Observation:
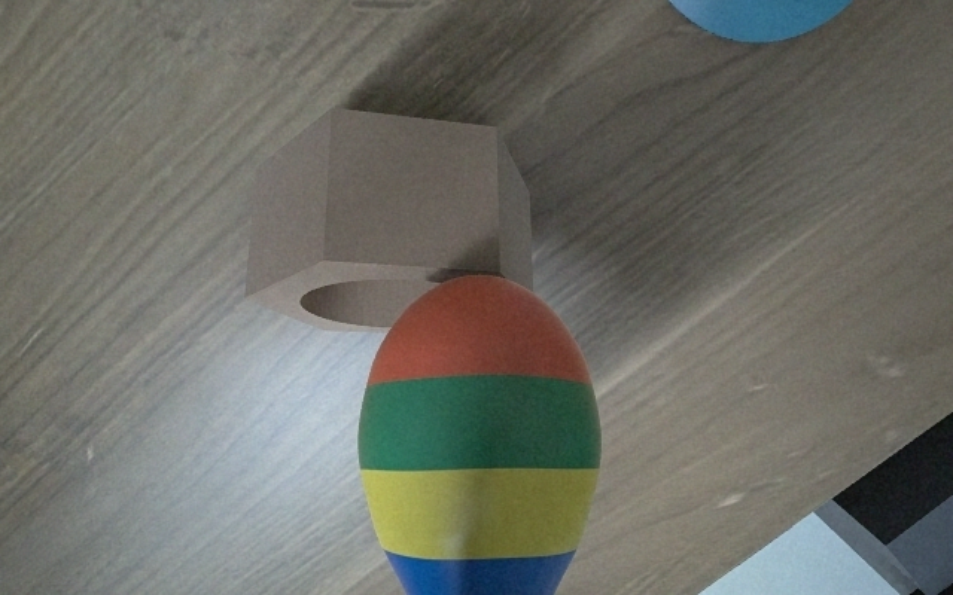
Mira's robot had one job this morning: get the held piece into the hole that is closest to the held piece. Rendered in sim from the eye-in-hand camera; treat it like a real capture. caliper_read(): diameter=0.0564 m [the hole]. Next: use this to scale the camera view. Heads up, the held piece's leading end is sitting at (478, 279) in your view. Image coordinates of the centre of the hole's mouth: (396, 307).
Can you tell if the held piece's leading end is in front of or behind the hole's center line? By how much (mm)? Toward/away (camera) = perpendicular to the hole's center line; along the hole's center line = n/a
In front, 30.2 mm
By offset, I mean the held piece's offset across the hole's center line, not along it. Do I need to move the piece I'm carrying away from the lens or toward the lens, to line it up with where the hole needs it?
I need to move it away from the lens.
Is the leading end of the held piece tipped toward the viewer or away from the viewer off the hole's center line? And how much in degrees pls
Away, 1°
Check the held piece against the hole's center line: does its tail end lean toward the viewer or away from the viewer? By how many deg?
Toward, 1°
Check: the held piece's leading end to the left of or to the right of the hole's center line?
Right
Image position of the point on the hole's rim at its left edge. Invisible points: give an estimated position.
(301, 306)
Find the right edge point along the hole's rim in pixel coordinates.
(490, 307)
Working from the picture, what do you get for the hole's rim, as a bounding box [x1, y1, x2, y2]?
[300, 279, 490, 327]
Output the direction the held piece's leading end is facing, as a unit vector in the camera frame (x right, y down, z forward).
[-0.01, -0.96, 0.29]
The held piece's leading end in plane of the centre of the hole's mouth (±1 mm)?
Yes
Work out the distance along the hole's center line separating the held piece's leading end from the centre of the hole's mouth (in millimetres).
0.4 mm
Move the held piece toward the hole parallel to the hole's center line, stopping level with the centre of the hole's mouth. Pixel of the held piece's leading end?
(478, 277)
